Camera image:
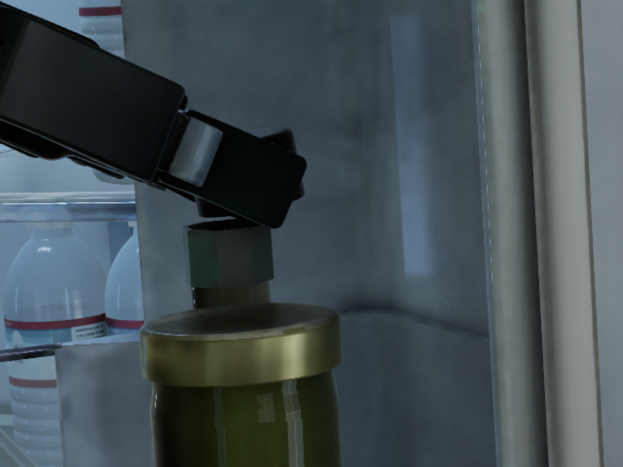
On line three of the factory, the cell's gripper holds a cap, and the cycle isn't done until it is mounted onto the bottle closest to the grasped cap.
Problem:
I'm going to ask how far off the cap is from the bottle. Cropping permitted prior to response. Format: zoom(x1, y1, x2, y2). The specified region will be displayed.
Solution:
zoom(110, 110, 390, 390)
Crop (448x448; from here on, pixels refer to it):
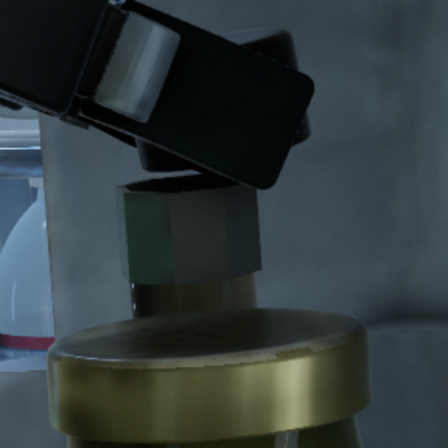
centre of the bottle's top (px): [185, 182]
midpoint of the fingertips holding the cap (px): [269, 129]
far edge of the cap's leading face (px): [225, 142]
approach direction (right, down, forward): [0.06, 0.99, 0.12]
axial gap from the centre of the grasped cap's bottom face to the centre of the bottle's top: 4.7 mm
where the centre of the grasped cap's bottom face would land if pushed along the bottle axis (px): [228, 179]
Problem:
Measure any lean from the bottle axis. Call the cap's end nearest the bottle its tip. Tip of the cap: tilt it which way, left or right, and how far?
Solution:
7° to the left
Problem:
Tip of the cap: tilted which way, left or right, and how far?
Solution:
7° to the right
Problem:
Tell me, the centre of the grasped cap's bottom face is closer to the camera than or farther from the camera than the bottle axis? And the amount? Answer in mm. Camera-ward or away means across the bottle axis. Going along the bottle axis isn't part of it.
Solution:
Unclear from this view: probably between 7.0 mm closer and 4.0 mm farther. I'd look again from closer, or from another side.
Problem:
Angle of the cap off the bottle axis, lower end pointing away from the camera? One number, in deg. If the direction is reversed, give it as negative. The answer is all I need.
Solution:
1
